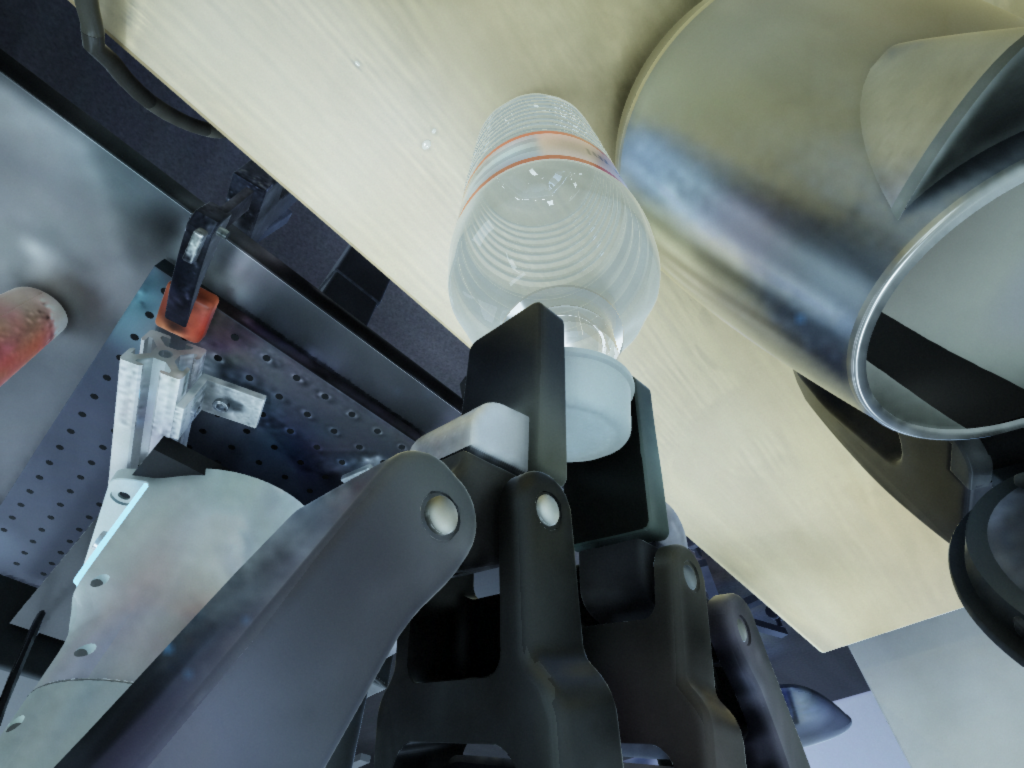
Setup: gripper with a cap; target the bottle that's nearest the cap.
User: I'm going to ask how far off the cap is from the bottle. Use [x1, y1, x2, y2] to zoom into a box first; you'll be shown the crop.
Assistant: [470, 310, 650, 490]
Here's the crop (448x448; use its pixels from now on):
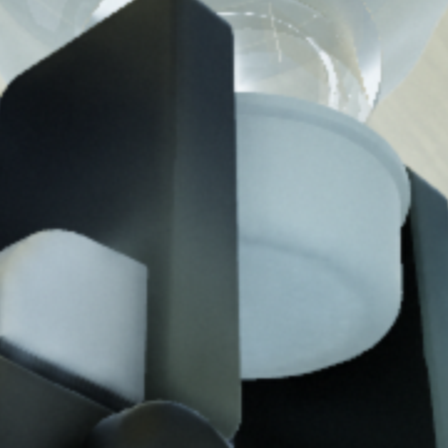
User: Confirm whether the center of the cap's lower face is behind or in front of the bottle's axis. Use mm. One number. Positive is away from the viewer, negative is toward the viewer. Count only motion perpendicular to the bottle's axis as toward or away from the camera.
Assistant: 0.8
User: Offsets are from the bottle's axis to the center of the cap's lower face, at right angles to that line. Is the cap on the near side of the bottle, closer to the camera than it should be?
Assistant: No
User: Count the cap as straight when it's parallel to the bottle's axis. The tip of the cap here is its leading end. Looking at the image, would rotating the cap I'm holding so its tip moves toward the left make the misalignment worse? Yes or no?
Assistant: No
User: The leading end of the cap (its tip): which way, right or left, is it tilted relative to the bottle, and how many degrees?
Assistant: Right, 8°
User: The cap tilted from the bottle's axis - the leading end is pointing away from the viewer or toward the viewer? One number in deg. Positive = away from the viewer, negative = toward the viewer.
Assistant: -17
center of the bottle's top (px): (236, 150)
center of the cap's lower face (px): (241, 192)
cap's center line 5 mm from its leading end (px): (240, 240)
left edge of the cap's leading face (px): (81, 196)
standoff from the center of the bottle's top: 5.3 mm
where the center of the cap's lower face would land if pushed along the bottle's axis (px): (236, 157)
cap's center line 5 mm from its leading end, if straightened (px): (246, 228)
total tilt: 19°
